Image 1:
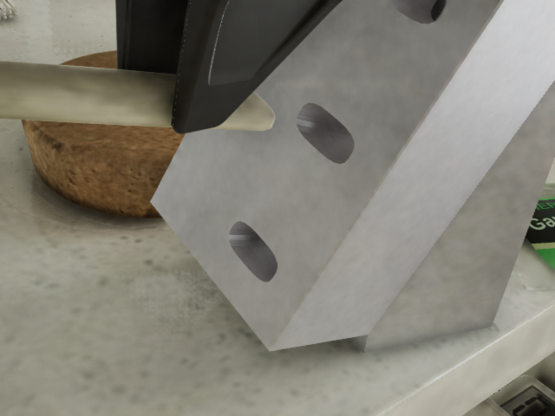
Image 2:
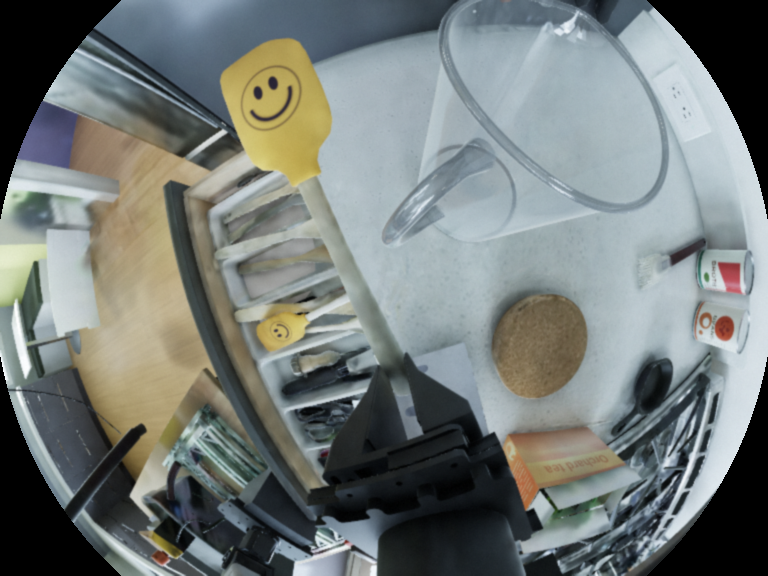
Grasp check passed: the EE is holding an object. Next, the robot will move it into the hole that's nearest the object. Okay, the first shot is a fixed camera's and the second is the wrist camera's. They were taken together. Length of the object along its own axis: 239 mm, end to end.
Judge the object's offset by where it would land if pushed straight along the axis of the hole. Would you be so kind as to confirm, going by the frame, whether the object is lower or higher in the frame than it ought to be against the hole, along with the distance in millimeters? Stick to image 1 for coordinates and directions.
Higher, 3 mm
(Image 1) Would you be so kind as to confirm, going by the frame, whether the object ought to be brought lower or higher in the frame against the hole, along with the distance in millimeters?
Lower, 3 mm
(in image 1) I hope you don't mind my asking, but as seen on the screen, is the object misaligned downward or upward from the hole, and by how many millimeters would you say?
Upward, 3 mm
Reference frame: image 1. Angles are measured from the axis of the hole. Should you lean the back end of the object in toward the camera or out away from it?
toward
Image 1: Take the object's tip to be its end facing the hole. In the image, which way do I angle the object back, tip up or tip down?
Tip down
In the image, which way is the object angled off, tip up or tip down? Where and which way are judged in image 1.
Tip up
